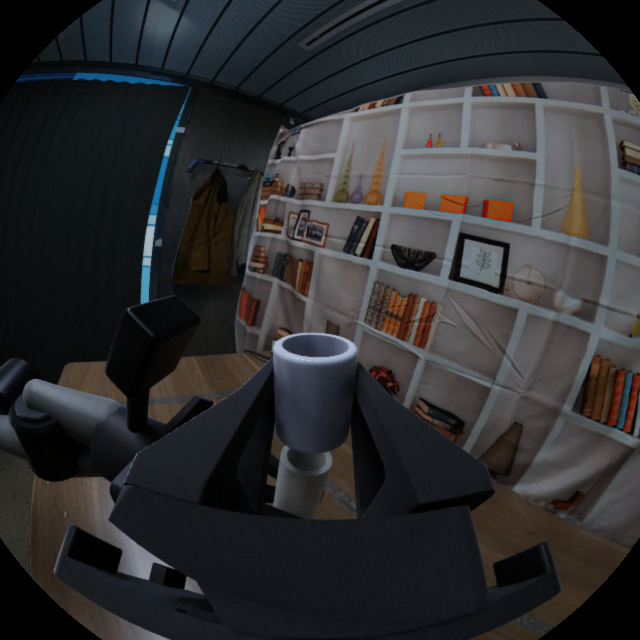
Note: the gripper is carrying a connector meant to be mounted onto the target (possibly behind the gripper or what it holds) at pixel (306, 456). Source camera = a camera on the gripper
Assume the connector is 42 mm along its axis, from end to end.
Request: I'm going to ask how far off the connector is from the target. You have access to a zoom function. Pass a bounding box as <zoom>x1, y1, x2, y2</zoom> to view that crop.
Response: <zoom>220, 290, 440, 510</zoom>
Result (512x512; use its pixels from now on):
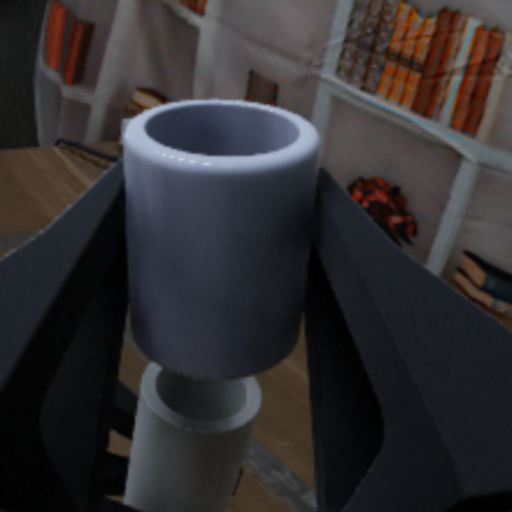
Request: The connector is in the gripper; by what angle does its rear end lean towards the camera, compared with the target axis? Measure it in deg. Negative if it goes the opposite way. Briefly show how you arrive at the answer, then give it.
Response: If it were straight, the connector would be seen about 53° from end-on
It's seen about 52° from end-on
Its rear end leans 53 - 52 = 1° nearer to the camera, so its leading end points further from the camera
Final answer: +1
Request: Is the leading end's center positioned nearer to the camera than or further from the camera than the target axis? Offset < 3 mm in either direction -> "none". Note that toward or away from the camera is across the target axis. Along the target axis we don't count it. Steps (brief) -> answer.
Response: Leading end at (215, 326), target at (202, 388)
Gap along the axis ≈ 17.8 mm
Pushed straight on, it lands at (201, 389)
Its miss has a component of 1.7 px nearer to the camera
Scale that way ≈ 3.09 px/mm
Offset = 1.7 / 3.09 = 0.6 mm
Final answer: none
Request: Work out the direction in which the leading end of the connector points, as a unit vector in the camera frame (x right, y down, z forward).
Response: [-0.04, 0.97, 0.25]
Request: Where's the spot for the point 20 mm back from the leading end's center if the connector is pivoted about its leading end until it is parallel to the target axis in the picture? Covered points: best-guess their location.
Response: (233, 241)
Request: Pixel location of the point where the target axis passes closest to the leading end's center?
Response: (215, 325)
